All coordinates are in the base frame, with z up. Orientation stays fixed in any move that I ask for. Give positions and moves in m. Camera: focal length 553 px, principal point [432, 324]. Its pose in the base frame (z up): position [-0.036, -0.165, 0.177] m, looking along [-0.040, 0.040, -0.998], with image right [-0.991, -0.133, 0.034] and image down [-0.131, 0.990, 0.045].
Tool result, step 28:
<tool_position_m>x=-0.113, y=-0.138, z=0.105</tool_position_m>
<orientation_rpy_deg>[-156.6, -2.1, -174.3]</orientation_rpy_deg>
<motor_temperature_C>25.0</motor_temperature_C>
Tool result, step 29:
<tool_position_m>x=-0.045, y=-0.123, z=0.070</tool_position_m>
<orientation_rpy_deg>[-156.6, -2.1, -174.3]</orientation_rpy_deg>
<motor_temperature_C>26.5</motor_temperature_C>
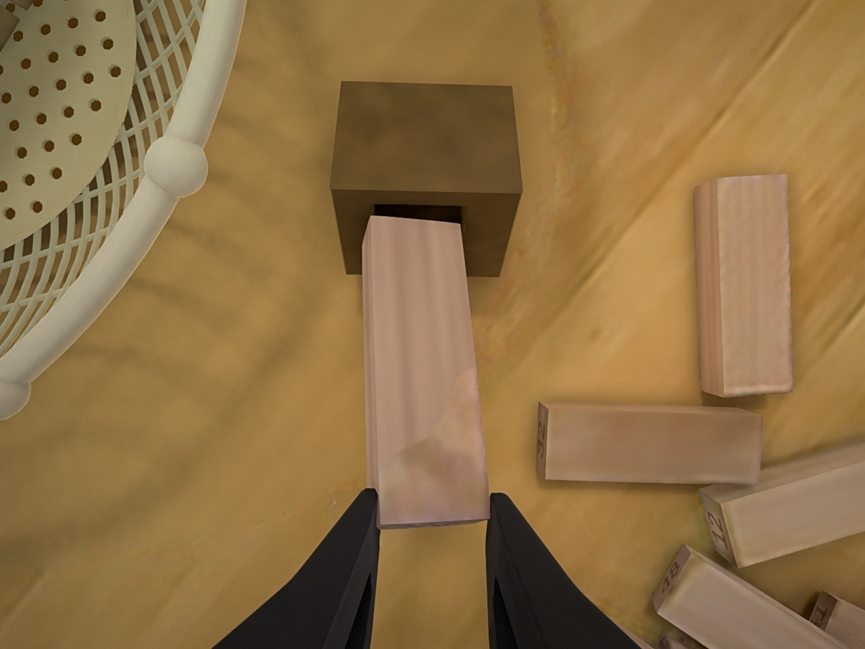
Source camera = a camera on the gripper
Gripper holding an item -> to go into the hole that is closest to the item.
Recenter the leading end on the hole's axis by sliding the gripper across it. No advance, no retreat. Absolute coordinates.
x=-0.047, y=-0.123, z=0.070
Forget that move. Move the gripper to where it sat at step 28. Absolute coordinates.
x=-0.113, y=-0.138, z=0.105
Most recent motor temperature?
26.5 C
